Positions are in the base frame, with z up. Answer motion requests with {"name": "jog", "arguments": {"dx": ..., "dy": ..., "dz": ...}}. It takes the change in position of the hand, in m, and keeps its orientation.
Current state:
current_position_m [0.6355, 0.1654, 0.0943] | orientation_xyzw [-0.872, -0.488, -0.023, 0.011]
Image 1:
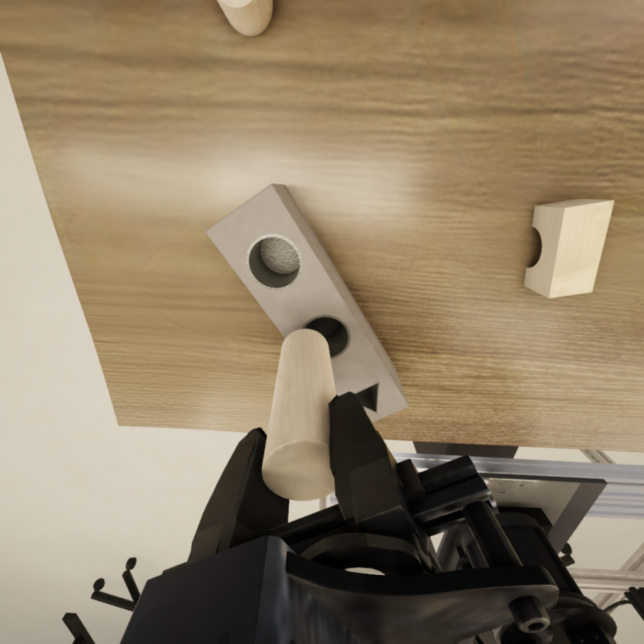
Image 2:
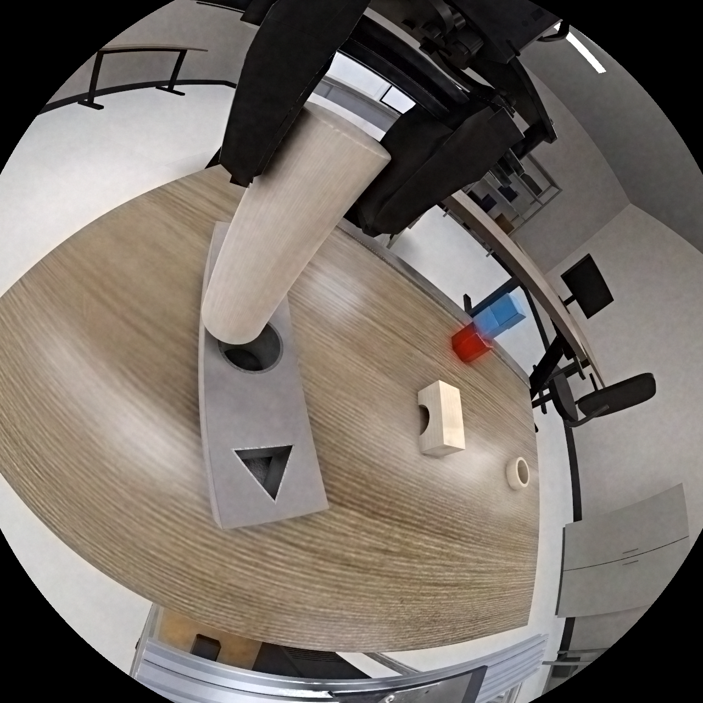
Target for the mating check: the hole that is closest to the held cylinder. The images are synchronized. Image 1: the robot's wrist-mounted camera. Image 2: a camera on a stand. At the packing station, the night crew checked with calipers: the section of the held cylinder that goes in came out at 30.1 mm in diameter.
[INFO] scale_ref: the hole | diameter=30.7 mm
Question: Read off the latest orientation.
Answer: [-0.872, -0.488, -0.023, 0.011]
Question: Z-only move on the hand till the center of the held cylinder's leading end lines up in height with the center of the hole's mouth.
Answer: {"name": "jog", "arguments": {"dx": 0.0000, "dy": 0.0000, "dz": -0.0130}}
